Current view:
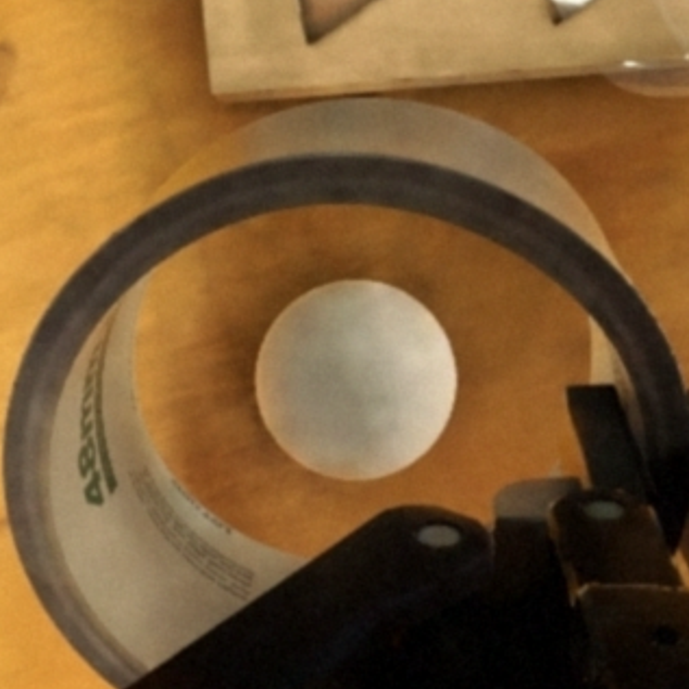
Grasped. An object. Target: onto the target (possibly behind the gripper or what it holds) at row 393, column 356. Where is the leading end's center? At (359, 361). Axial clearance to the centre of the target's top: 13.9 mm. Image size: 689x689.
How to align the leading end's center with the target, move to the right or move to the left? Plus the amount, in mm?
Left, 0.6 mm
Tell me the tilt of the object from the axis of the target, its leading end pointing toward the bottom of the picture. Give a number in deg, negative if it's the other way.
-14
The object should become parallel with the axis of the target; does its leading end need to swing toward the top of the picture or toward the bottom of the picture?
Down
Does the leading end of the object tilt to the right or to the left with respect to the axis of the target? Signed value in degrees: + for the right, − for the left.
3
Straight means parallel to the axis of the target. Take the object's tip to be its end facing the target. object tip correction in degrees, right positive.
-3
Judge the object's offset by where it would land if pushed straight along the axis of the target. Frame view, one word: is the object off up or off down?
up
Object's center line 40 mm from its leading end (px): (342, 461)
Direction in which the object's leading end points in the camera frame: [0.01, -0.35, 0.94]
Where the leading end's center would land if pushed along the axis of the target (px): (358, 352)
